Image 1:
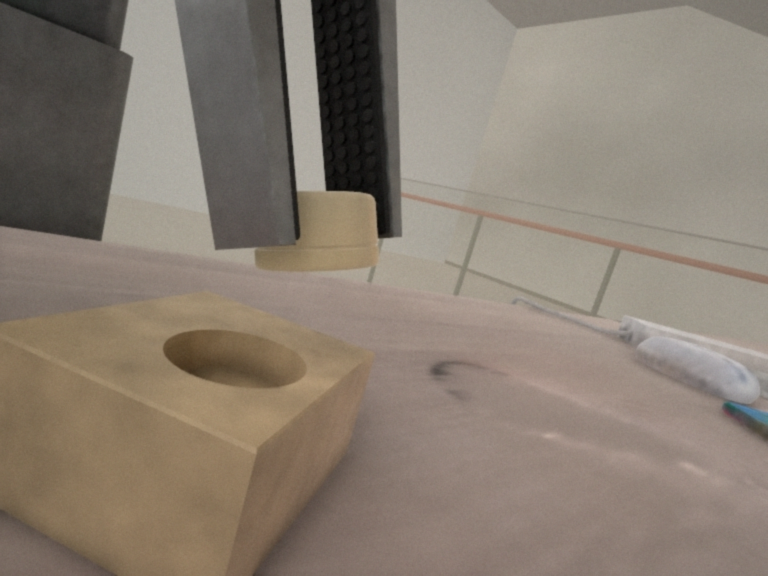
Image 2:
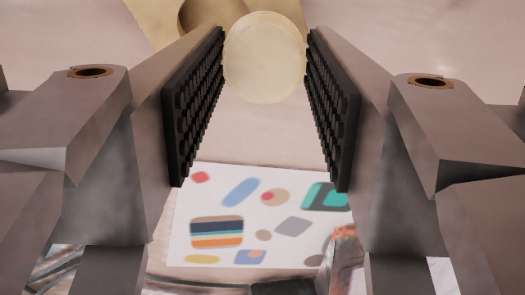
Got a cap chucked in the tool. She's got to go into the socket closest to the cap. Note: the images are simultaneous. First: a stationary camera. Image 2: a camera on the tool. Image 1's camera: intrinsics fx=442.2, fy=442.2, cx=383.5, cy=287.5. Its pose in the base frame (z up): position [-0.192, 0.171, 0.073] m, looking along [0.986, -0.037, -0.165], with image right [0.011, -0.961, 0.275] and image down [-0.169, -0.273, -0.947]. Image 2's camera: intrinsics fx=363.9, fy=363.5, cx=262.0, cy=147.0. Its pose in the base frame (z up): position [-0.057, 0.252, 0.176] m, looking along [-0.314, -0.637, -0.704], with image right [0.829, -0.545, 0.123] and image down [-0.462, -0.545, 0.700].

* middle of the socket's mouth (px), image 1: (238, 355)
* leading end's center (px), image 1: (318, 265)
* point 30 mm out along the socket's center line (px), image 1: (270, 225)
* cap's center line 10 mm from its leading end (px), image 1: (316, 224)
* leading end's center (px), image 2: (264, 52)
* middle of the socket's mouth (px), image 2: (215, 25)
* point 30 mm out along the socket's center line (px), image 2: (217, 64)
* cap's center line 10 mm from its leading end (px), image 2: (263, 60)
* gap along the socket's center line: 22.3 mm
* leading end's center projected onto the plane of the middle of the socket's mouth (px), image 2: (257, 25)
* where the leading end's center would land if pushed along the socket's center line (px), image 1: (296, 348)

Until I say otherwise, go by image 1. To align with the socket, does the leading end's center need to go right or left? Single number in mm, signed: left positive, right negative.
+12.7

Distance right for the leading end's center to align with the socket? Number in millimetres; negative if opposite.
-12.7

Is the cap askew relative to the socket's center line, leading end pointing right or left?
right

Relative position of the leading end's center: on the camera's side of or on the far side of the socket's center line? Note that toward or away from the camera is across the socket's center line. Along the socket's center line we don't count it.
far side

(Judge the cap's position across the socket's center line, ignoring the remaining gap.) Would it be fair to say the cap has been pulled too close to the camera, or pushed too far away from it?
pushed

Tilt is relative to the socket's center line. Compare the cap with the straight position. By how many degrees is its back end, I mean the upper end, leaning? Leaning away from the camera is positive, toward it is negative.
+5°

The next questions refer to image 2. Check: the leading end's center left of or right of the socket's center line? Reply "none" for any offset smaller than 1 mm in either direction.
right

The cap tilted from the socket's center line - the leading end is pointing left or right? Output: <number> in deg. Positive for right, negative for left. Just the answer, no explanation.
+6

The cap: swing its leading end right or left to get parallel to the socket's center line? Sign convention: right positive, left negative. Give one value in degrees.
-6
